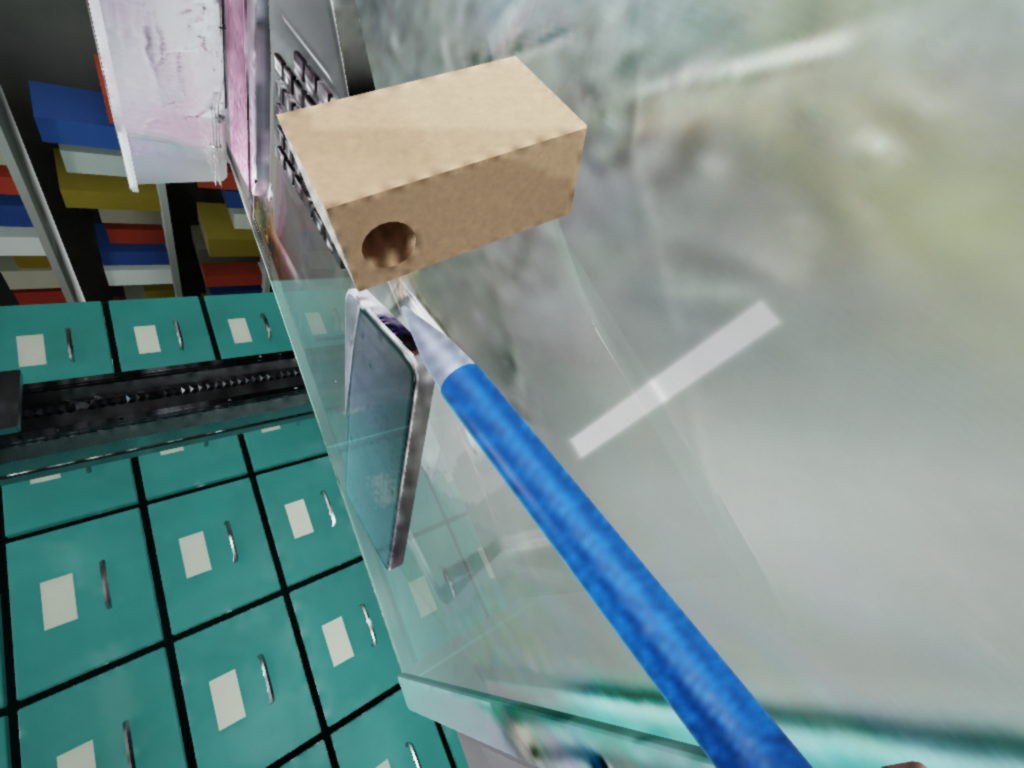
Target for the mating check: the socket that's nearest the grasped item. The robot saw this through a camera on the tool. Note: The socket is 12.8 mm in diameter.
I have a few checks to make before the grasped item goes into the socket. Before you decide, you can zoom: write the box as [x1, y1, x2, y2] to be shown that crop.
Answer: [220, 90, 580, 450]
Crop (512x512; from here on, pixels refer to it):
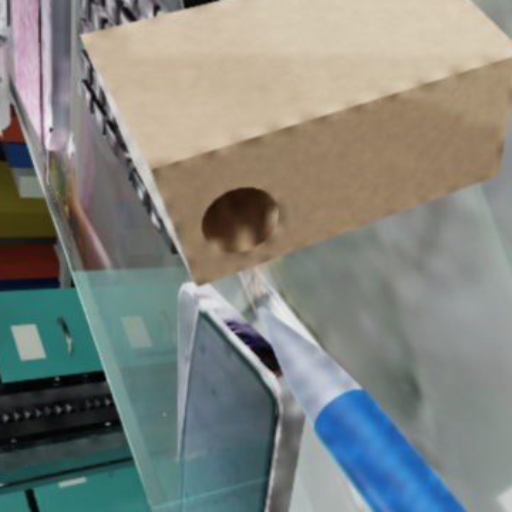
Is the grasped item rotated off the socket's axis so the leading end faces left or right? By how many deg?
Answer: Left, 7 degrees
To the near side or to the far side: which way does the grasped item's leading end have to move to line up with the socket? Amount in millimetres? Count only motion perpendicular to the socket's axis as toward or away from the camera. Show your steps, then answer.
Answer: Leading end at (260,309), socket at (241,221)
Gap along the axis ≈ 21.5 mm
Pushed straight in, it lands at (205,211)
Its miss has a component of 25.4 px to the near side
Scale that way ≈ 5.03 px/mm
Offset = 25.4 / 5.03 = 5.0 mm
So: Far side, 5.0 mm
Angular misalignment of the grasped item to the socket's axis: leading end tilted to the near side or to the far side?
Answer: Far side
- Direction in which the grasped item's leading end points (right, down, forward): [-0.58, -0.67, 0.46]
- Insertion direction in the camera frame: [-0.49, -0.77, 0.40]
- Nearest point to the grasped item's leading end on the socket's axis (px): (296,315)
